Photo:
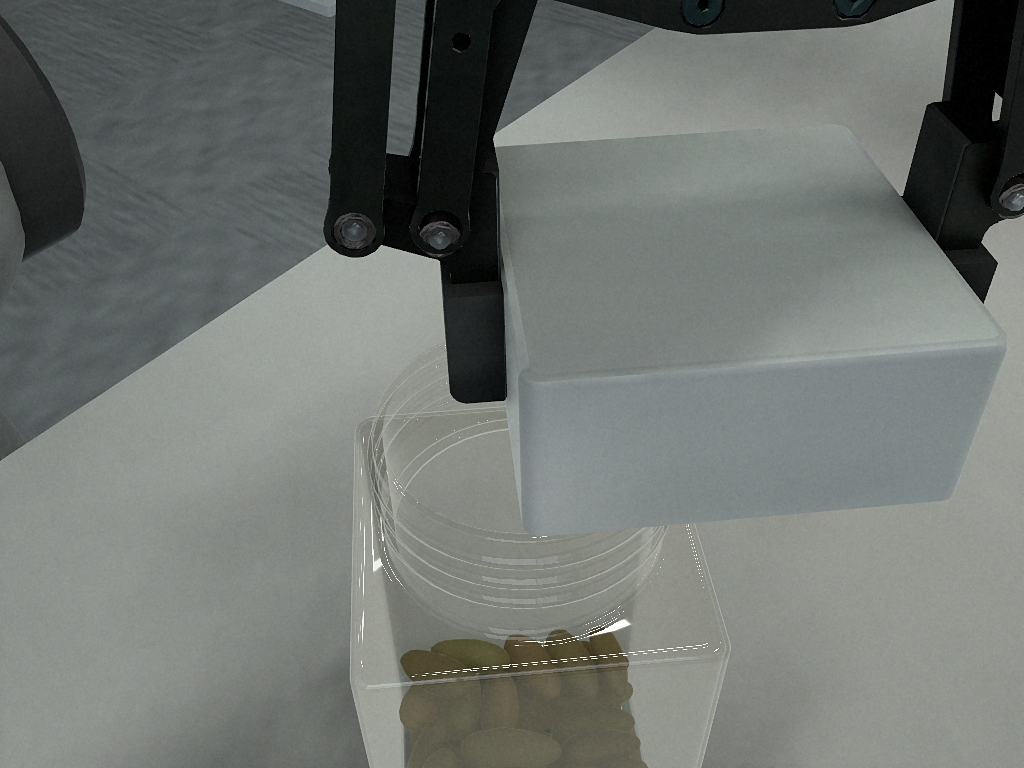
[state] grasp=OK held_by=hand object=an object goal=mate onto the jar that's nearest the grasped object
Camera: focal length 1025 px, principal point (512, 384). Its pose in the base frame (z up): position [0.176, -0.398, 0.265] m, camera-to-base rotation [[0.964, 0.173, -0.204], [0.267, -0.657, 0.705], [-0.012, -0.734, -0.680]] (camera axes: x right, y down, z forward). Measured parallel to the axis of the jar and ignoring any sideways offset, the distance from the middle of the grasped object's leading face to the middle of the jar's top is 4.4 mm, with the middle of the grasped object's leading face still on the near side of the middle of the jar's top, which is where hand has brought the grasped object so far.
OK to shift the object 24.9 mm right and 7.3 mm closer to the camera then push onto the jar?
Not yet. That move goes the wrong way. Swing the object's top 2° closer to the camera, pivoting on its leading end. Shift the object 24.9 mm left and 7.3 mm closer to the camera. Then guide it straight on.
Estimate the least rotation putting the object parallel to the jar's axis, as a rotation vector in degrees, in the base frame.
[2, 1, 0]
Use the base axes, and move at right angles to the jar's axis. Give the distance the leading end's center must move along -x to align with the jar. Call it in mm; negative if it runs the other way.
23.5
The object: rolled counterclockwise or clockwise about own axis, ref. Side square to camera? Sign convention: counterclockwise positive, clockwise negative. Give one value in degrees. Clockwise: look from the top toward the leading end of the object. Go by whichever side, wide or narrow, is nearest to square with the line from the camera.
17
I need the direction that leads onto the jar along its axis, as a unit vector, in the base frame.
[0.00, 0.00, -1.00]
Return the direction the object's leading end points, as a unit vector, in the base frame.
[0.02, -0.04, -1.00]
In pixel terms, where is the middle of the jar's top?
(523, 420)
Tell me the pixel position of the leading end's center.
(693, 378)
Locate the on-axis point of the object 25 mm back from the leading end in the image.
(710, 235)
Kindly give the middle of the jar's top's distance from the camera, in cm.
15.4 cm
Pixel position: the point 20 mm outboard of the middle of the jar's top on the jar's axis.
(522, 316)
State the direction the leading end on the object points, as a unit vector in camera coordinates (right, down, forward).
[0.02, 0.76, 0.65]
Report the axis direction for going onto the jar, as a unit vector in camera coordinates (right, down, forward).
[0.01, 0.73, 0.68]
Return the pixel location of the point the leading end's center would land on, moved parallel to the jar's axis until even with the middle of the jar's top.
(690, 399)
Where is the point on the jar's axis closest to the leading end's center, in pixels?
(523, 399)
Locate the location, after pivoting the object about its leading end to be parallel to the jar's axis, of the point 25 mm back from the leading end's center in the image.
(714, 240)
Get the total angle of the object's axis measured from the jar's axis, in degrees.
3°
